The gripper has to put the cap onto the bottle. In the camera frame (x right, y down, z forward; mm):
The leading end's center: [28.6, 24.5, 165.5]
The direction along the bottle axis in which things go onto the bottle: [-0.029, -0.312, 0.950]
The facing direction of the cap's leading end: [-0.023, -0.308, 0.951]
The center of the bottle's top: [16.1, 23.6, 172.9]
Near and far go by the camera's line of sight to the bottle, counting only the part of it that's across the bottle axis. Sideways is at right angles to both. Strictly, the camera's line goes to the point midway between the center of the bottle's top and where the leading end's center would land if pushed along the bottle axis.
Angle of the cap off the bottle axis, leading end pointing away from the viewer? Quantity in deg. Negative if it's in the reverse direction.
0
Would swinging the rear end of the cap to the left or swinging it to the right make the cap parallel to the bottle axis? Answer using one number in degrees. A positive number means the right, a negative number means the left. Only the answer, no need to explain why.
0
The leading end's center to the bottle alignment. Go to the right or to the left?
left
